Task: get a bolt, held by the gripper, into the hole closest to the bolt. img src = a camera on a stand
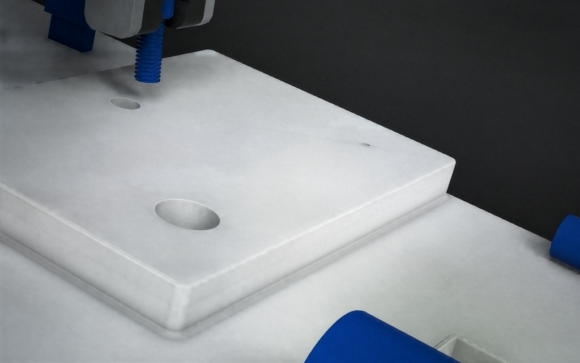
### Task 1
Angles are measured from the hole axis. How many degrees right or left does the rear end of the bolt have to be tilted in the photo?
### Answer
7° right.
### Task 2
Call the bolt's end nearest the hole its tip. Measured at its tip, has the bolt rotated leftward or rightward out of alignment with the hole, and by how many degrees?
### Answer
Rightward, 7°
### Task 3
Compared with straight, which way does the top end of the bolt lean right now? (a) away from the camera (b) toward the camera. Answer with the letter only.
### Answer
a
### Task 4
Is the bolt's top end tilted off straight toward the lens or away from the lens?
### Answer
Away from the lens, 5 degrees.
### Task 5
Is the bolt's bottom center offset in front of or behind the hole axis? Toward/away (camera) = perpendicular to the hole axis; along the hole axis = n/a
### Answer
behind
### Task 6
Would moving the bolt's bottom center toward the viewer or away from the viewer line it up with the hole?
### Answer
toward
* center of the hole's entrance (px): (125, 102)
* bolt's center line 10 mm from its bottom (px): (149, 47)
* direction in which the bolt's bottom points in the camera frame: [-0.11, 0.94, 0.31]
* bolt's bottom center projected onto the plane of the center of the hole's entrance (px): (141, 104)
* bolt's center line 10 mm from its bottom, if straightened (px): (153, 49)
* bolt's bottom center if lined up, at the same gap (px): (130, 77)
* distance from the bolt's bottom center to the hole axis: 5.2 mm
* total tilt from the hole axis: 9 degrees
